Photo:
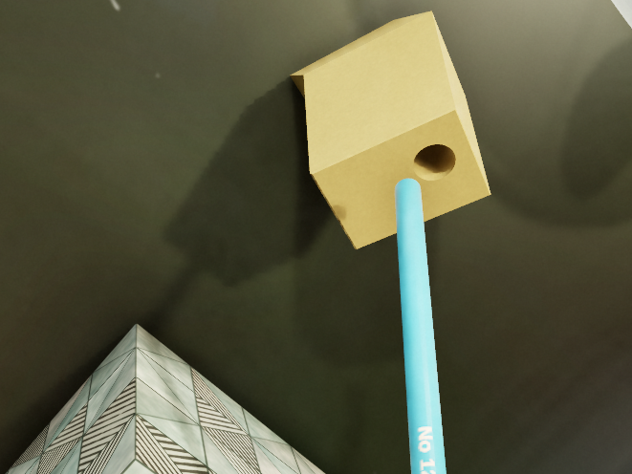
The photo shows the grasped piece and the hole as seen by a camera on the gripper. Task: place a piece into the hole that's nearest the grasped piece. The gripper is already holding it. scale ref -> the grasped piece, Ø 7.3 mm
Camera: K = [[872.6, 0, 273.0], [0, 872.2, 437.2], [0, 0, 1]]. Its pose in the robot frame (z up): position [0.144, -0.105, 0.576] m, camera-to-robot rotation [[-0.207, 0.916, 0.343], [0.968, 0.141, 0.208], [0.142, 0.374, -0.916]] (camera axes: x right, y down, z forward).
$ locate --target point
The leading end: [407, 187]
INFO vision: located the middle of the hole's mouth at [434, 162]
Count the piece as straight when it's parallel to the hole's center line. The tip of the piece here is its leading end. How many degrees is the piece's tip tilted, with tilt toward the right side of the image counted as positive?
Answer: 3°
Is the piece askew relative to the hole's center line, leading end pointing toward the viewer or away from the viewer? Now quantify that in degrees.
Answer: away, 1°
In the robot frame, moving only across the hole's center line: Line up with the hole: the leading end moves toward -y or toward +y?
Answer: +y
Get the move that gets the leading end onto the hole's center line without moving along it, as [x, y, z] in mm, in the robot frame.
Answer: [-0.1, 10.0, 0.1]
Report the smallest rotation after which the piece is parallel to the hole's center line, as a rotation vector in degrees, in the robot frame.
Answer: [-3, -1, 2]
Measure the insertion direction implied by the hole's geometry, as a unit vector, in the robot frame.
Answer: [-0.52, 0.00, -0.85]
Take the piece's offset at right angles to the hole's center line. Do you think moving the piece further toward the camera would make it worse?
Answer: Yes
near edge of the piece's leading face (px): [405, 176]
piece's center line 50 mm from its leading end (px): [416, 314]
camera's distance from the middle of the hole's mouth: 27.2 cm
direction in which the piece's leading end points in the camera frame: [0.05, -0.80, 0.60]
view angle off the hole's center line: 37°
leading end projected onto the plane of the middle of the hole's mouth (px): [401, 156]
